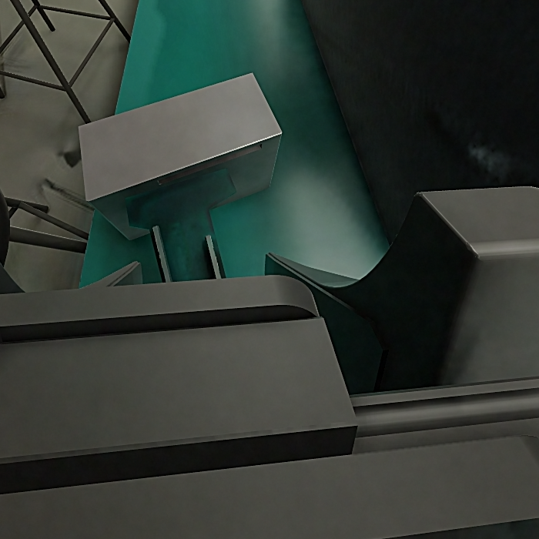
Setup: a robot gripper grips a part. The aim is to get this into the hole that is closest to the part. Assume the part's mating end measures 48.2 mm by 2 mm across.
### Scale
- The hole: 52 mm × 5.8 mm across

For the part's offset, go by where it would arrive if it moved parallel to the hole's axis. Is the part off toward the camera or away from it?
toward
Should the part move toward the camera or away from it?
away
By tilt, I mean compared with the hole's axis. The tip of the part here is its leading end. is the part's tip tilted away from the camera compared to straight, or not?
no
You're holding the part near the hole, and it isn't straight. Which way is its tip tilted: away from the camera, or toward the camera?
toward
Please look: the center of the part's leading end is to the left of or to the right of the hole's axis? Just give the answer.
left
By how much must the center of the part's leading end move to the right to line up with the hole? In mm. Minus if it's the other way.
17.5
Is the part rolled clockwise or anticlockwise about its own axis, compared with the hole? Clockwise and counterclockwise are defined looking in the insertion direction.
clockwise
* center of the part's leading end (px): [177, 181]
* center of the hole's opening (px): [211, 164]
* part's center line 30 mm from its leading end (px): [195, 252]
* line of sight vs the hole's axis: 69°
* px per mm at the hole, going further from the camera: 0.8
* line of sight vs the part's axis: 75°
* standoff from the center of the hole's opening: 3.4 mm
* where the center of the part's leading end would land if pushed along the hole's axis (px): [175, 174]
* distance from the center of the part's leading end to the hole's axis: 17.7 mm
